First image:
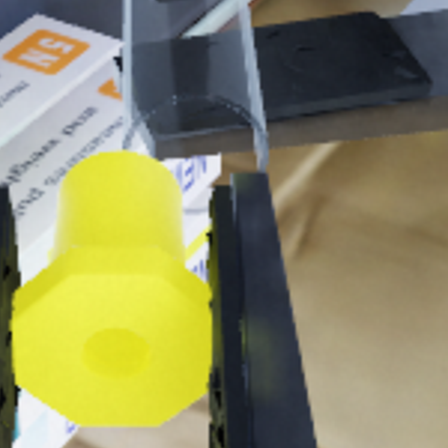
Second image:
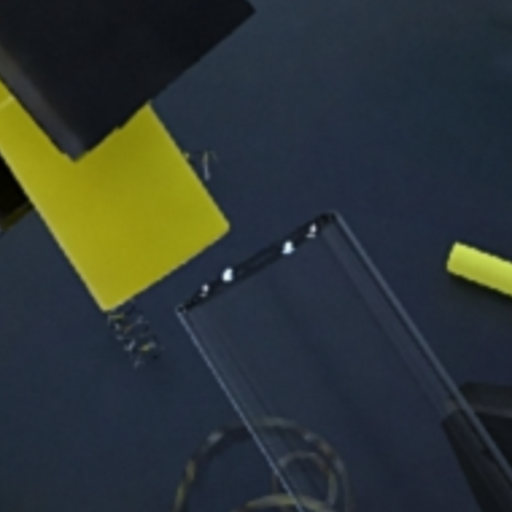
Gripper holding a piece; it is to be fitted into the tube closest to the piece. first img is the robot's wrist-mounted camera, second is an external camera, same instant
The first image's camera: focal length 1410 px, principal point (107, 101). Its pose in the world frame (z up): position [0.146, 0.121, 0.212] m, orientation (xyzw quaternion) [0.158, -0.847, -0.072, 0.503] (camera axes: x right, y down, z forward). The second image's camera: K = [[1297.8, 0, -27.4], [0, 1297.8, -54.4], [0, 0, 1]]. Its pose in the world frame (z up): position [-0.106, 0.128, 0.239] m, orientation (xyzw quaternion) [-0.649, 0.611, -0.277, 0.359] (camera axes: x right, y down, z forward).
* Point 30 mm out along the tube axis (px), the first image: (205, 310)
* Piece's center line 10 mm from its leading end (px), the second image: (114, 189)
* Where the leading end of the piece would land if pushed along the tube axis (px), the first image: (120, 184)
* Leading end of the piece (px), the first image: (120, 199)
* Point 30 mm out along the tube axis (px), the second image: (92, 8)
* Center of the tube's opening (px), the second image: (254, 258)
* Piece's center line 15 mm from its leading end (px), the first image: (118, 275)
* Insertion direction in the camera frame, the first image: [0.02, -0.53, 0.84]
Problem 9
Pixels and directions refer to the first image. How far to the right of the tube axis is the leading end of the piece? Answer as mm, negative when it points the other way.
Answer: -9.8
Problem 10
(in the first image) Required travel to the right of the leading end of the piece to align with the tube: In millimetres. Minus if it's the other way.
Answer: 9.8
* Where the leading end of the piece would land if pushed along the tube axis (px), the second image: (185, 298)
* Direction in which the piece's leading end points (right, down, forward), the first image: [0.02, -0.55, 0.83]
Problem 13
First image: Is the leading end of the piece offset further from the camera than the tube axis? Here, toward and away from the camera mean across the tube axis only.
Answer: Yes
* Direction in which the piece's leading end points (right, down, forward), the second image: [0.54, 0.80, -0.26]
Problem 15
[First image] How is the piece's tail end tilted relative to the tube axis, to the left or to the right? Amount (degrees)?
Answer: 0 degrees
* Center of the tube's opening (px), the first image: (195, 156)
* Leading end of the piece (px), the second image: (168, 270)
